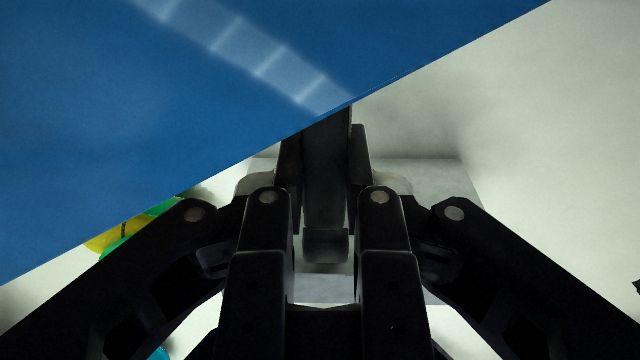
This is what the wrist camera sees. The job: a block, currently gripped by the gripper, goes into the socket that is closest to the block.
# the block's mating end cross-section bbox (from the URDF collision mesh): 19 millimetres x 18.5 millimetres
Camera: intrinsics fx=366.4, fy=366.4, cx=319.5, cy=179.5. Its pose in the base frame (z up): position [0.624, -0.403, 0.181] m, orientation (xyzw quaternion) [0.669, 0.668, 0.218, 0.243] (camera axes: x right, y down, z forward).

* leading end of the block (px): (323, 213)
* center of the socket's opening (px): (325, 244)
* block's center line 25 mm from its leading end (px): (323, 175)
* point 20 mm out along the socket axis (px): (324, 211)
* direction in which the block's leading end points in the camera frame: [0.01, 0.66, 0.75]
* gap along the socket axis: 1.35 cm
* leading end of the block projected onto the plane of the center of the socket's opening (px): (323, 234)
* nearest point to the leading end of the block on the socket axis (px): (324, 222)
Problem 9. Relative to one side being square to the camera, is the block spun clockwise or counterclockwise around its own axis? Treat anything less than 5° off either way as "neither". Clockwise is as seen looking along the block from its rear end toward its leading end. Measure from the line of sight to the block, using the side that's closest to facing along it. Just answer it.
neither
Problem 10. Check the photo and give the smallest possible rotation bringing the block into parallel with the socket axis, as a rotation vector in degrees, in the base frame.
[0, -11, 0]
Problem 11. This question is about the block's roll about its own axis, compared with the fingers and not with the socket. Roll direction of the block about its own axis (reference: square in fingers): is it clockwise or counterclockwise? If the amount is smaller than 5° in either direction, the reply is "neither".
neither
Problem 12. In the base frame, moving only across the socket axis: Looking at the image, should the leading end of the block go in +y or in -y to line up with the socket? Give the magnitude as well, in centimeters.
0.07 cm +y
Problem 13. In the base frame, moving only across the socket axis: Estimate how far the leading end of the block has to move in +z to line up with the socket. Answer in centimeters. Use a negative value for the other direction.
0.59
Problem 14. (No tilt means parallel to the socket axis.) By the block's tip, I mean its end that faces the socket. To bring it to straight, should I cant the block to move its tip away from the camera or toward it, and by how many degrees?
Tip toward the camera, 11°
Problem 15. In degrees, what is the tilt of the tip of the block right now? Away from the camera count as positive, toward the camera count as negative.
+11°
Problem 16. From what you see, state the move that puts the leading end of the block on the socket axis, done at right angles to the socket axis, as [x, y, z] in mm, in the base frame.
[0.0, 0.7, 5.9]
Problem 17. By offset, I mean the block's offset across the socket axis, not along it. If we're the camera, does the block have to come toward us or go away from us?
toward us
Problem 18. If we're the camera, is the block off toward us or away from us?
away from us
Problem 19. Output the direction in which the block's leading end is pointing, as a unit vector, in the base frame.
[0.98, -0.01, -0.19]
